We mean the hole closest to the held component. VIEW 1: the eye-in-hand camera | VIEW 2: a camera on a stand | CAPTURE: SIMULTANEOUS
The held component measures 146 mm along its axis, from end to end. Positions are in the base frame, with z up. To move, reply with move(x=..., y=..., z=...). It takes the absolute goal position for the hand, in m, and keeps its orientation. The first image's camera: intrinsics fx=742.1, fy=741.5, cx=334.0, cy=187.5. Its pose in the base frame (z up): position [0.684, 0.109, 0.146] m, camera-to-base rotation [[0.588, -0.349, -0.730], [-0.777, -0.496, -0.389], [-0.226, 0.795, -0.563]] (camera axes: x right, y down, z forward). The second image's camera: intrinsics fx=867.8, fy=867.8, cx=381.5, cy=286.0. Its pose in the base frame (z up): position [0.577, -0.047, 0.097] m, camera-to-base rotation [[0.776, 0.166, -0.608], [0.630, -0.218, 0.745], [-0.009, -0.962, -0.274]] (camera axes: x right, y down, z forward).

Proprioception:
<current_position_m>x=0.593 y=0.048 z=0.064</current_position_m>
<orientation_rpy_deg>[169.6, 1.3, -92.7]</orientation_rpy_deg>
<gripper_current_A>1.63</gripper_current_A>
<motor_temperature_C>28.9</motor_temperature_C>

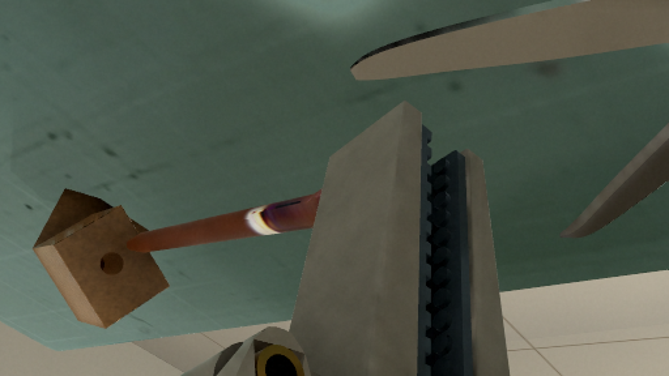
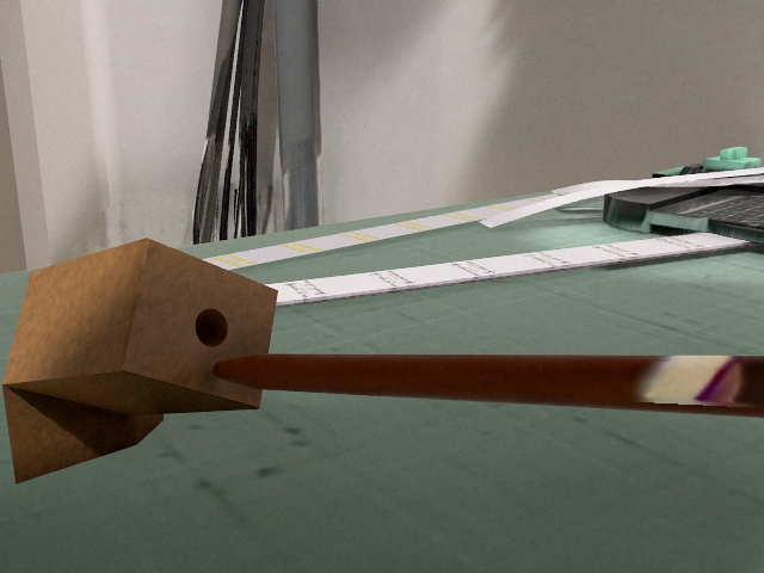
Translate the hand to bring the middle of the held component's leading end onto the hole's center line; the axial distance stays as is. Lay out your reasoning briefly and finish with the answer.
Now at x=0.593 y=0.048 z=0.064
Move by x=-0.002 y=0.002 z=0.008
x: 0.593 - 0.002 = 0.591
y: 0.048 + 0.002 = 0.050
z: 0.064 + 0.008 = 0.072
Final answer: move(x=0.591, y=0.050, z=0.072)
